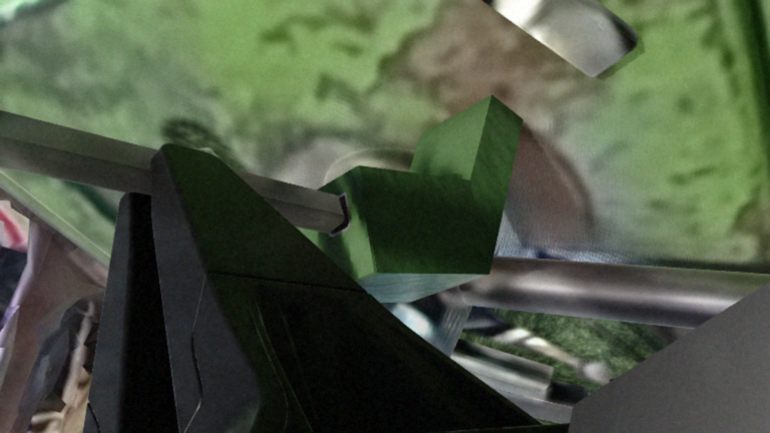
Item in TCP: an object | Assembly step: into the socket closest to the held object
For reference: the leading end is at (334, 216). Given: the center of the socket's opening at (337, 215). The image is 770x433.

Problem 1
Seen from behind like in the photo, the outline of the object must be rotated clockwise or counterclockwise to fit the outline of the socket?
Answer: clockwise
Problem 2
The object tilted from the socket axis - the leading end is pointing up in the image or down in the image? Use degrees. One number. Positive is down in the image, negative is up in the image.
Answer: 6
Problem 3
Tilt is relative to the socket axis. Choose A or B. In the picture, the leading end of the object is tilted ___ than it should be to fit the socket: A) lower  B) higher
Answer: A
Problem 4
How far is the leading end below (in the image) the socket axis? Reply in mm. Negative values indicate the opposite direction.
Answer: 0.1
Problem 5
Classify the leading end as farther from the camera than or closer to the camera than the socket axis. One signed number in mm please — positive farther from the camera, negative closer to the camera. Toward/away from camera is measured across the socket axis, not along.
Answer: -1.8
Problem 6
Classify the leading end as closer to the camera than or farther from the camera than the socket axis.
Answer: closer
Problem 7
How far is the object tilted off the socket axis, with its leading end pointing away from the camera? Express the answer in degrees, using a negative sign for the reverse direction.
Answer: 5
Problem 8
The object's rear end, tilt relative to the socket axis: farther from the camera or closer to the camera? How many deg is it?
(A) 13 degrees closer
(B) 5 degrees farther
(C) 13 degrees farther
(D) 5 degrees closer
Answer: D
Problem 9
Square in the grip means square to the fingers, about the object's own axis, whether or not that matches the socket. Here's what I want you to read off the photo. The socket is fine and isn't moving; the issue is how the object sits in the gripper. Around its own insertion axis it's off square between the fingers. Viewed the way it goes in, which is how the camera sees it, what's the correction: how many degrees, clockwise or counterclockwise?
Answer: 6 degrees counterclockwise
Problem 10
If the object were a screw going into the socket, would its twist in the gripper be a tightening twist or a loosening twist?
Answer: It would be a tightening twist of 6 degrees.
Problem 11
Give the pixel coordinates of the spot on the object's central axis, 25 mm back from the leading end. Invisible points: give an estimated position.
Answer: (232, 193)
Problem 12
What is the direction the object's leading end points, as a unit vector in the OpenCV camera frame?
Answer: [0.68, 0.16, 0.71]
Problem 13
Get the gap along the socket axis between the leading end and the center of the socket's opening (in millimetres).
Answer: 1.9
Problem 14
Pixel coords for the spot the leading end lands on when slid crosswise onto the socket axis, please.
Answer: (329, 215)
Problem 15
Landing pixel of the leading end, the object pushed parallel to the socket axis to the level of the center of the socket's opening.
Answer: (342, 216)
